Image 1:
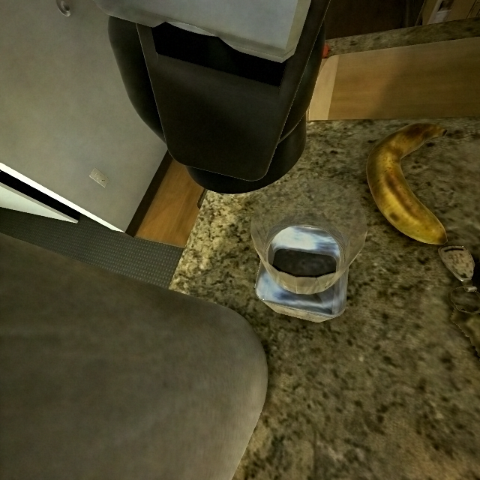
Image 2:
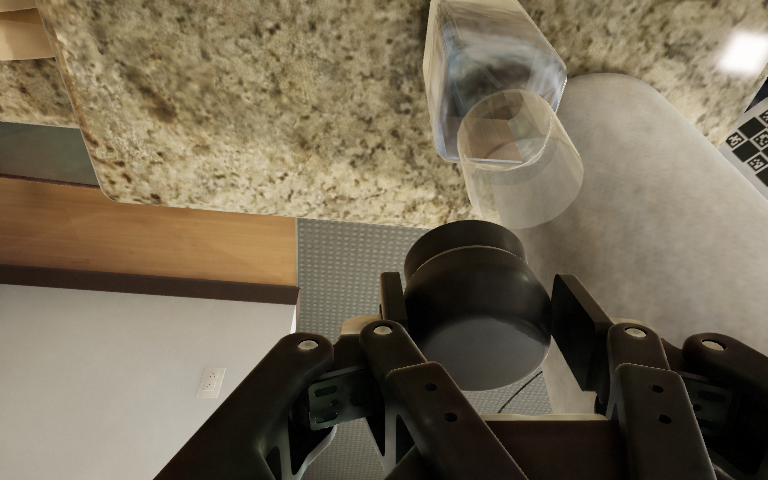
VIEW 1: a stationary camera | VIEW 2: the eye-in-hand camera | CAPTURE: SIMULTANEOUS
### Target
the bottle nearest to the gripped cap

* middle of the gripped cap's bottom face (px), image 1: (242, 142)
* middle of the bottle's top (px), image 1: (304, 221)
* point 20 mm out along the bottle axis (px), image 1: (306, 191)
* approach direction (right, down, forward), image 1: [0.25, 0.39, 0.89]
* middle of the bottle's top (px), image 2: (525, 187)
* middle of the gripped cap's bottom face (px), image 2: (464, 267)
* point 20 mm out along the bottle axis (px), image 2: (538, 219)
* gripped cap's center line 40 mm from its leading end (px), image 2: (480, 350)
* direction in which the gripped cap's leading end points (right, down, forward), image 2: [0.00, -0.64, 0.77]
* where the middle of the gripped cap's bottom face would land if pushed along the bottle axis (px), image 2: (458, 236)
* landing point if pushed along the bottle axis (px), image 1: (251, 175)

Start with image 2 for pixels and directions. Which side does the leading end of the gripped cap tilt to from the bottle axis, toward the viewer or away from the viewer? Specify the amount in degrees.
away, 1 deg

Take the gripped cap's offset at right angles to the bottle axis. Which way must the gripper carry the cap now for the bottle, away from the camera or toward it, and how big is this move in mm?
Toward the camera, 16 mm.

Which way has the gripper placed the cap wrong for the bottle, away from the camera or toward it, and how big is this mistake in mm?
Away from the camera, 16 mm.

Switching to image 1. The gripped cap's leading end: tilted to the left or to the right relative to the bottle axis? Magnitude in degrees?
left, 1 deg
